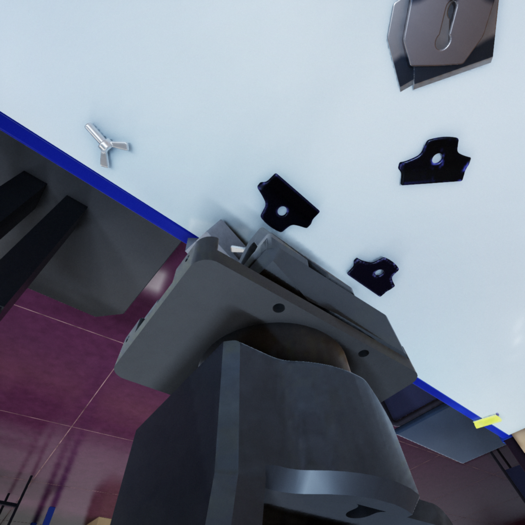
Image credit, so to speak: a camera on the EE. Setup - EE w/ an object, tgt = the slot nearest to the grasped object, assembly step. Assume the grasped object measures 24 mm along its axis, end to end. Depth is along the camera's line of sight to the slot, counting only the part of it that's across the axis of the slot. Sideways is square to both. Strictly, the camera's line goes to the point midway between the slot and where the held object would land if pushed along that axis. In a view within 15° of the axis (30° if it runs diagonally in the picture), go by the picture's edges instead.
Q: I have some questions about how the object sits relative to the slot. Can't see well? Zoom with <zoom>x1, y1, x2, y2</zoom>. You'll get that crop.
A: <zoom>180, 230, 280, 330</zoom>
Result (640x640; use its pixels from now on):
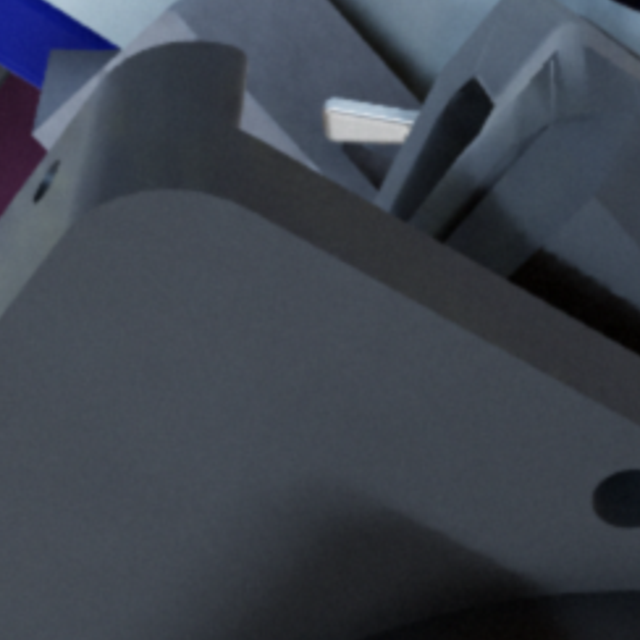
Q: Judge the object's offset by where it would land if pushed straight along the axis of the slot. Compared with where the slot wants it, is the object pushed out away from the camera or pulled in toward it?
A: Pulled in
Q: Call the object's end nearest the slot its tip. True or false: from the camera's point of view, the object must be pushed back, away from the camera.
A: True
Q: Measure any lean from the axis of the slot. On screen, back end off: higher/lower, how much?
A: Higher, 3°
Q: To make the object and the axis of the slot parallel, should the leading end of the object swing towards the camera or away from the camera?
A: towards
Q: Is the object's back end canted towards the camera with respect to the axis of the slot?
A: yes
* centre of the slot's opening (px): (432, 211)
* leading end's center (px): (401, 184)
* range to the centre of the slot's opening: 21.9 cm
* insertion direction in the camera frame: [-0.65, 0.45, 0.61]
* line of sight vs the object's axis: 45°
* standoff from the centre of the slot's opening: 3 mm
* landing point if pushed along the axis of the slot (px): (385, 196)
